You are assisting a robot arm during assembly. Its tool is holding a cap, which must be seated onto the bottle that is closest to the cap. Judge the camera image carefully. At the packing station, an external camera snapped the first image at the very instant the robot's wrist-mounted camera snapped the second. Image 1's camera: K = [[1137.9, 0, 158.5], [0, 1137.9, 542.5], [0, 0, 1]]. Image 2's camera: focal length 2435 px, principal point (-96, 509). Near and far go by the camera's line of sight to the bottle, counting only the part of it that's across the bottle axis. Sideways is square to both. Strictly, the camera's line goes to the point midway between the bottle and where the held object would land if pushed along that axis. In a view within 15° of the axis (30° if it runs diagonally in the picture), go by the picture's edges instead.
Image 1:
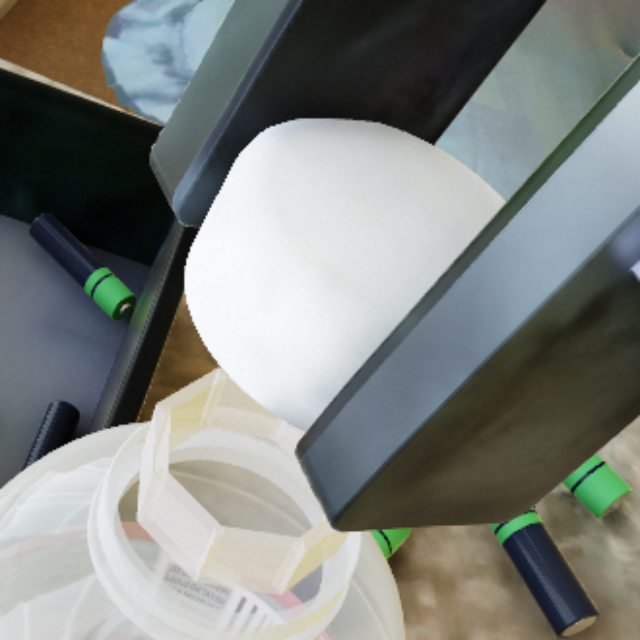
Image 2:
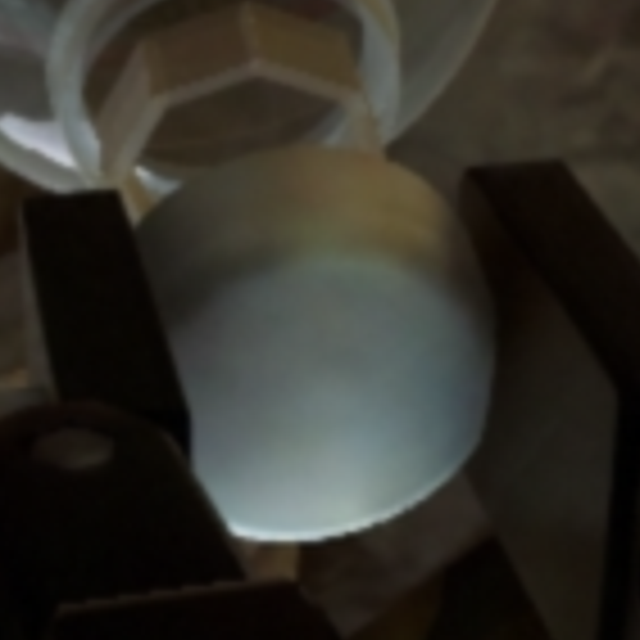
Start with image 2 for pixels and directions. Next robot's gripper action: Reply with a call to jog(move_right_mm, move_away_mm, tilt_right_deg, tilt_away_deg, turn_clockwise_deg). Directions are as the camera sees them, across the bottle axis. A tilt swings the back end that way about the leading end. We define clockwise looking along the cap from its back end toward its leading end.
jog(-0.7, 1.7, -3, 7, 0)
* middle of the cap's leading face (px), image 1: (338, 324)
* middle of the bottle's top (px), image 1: (259, 455)
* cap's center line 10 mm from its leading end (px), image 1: (398, 231)
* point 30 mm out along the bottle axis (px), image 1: (372, 204)
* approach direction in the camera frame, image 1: [-0.20, 0.54, 0.82]
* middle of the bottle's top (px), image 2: (247, 178)
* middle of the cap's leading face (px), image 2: (286, 310)
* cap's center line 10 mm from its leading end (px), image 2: (312, 392)
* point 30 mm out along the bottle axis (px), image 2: (306, 451)
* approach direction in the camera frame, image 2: [-0.03, -0.71, 0.70]
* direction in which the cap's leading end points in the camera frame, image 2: [-0.05, -0.61, 0.79]
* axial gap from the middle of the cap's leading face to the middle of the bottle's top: 17.6 mm
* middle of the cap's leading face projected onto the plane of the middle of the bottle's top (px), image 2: (252, 158)
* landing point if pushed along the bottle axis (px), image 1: (277, 454)
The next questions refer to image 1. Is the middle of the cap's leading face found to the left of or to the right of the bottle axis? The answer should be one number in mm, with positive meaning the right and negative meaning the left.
1.5
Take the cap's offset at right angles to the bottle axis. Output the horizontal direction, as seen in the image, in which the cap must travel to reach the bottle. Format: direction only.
left
